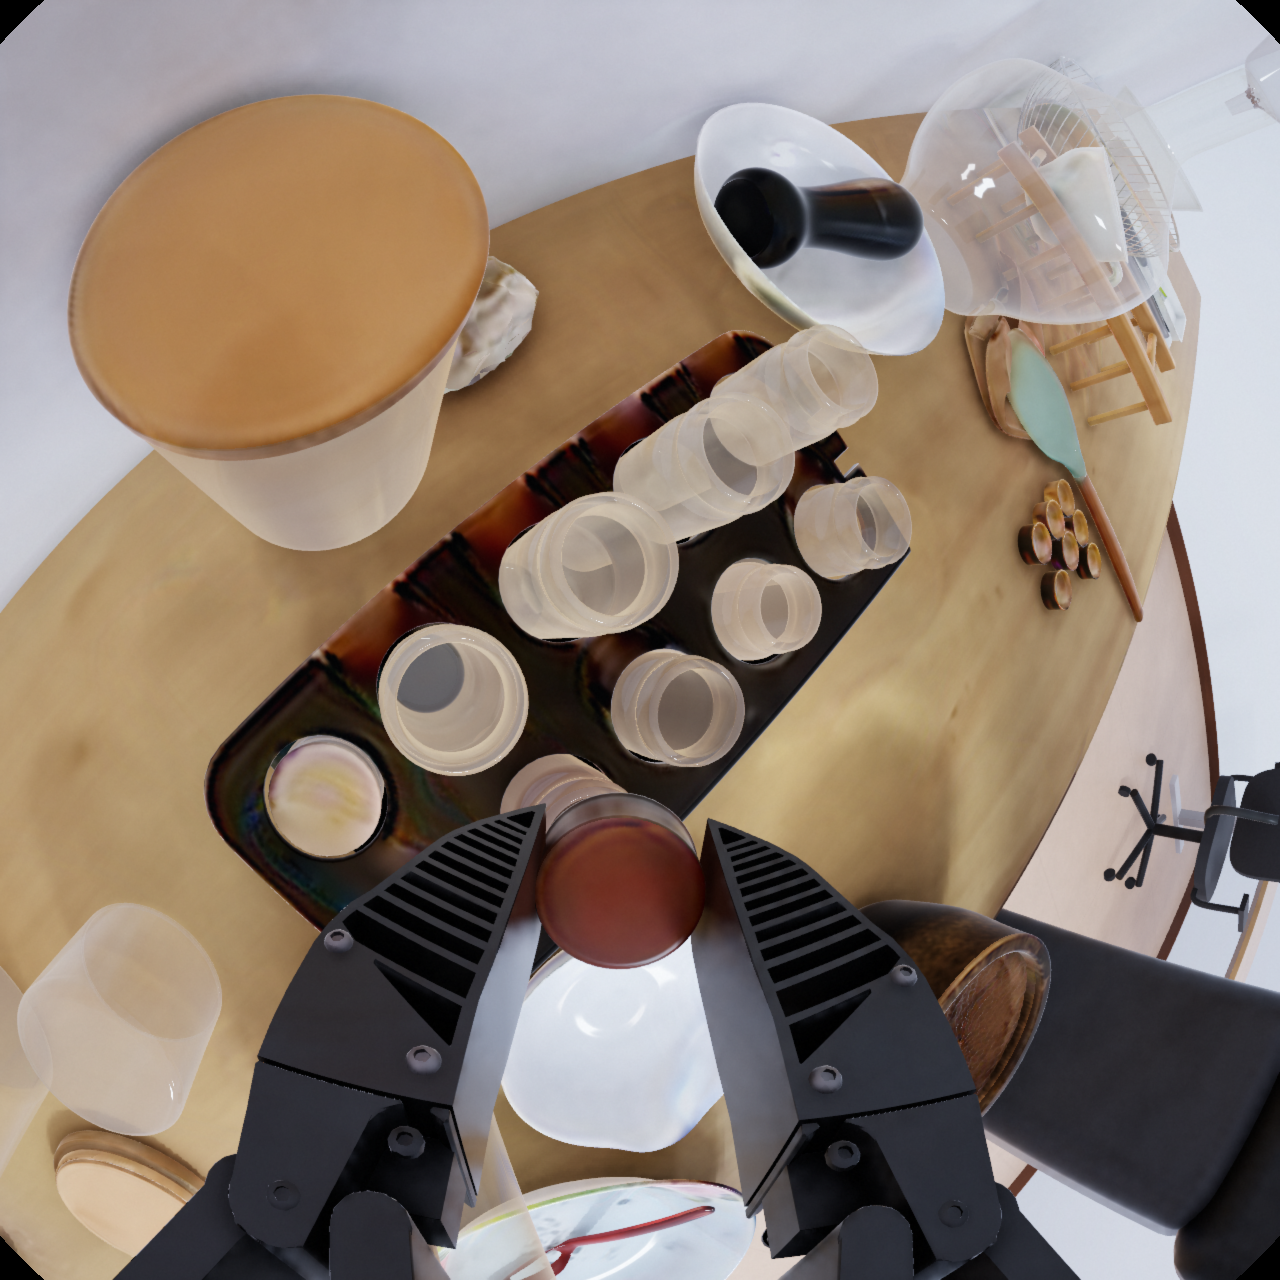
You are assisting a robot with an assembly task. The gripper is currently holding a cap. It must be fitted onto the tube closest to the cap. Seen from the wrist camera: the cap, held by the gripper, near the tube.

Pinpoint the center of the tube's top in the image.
[595, 846]
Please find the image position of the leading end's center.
[617, 867]
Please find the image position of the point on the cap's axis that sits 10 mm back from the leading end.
[619, 887]
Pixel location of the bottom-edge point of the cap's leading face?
[618, 937]
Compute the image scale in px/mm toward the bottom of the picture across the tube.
4.4
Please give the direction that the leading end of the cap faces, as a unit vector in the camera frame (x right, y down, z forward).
[-0.07, 0.01, 1.00]
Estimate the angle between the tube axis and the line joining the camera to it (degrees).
26
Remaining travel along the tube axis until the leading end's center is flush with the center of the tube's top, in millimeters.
12.8 mm
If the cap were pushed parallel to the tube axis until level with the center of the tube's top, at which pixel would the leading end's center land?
[596, 847]
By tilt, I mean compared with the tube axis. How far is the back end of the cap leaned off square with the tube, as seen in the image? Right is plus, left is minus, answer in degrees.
-19°
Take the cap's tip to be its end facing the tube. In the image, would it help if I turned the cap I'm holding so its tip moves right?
No
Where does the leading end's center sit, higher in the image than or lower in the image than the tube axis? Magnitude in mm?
0.4 mm lower
